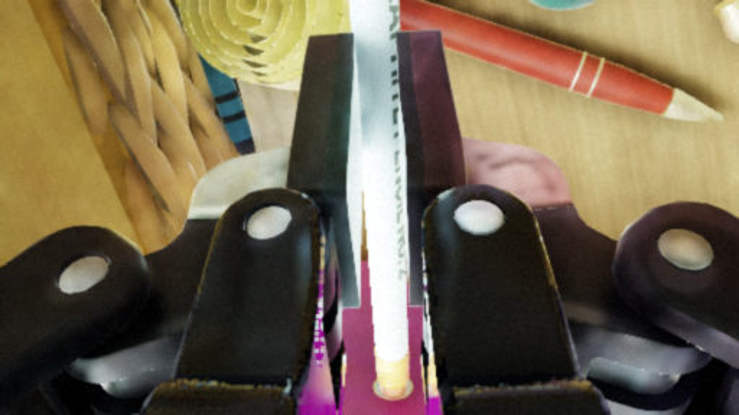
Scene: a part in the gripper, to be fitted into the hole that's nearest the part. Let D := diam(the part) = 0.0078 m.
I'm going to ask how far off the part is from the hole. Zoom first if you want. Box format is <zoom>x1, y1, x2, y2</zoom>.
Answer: <zoom>280, 225, 470, 415</zoom>
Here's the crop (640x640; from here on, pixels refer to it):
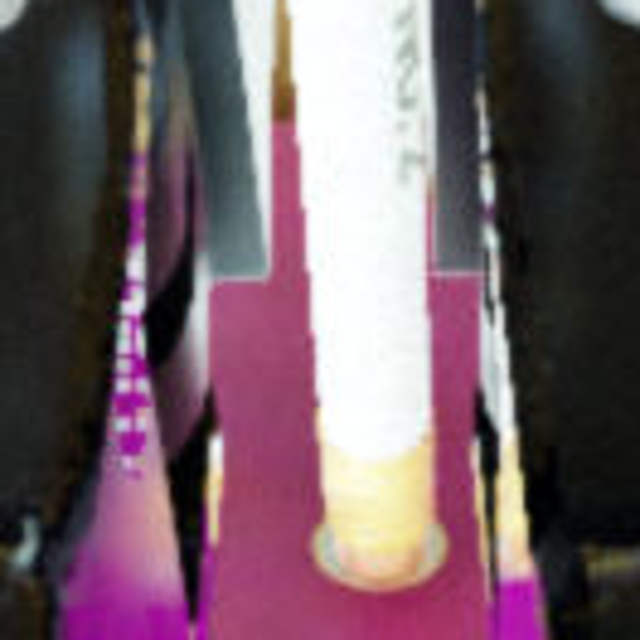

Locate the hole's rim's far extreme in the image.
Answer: (378, 505)

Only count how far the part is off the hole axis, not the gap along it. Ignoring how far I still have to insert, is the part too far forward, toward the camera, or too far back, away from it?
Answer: It's too far forward.

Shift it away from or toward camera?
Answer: Away

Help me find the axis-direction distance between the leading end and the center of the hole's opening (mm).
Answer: 2

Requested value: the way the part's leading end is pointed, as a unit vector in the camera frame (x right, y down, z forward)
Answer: [0.05, 0.76, 0.65]

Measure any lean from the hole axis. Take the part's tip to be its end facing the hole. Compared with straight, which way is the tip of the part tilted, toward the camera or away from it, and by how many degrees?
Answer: Away from the camera, 15°

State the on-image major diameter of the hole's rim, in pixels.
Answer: 117

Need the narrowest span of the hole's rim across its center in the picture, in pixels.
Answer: 78

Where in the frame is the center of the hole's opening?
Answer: (379, 543)

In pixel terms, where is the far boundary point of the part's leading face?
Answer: (381, 514)

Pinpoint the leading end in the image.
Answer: (382, 553)

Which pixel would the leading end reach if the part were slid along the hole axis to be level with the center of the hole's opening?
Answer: (383, 572)

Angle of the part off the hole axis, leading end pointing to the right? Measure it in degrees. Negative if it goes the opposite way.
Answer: +1
